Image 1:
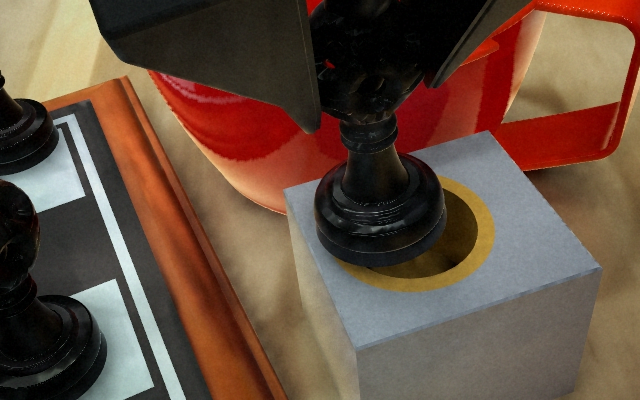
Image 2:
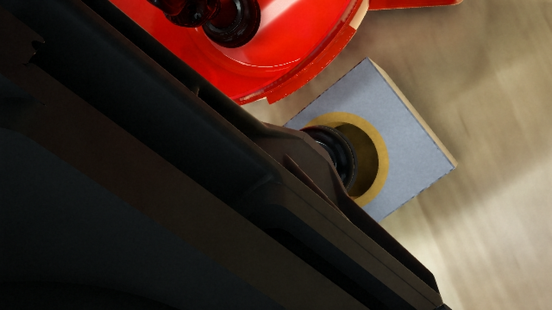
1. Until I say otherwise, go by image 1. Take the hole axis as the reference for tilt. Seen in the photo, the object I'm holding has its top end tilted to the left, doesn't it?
Yes

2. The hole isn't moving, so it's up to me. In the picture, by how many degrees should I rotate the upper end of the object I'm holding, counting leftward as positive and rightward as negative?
-4°

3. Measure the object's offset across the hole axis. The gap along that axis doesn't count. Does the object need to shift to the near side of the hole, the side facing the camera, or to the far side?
near

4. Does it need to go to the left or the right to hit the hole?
right

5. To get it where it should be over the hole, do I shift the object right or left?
right
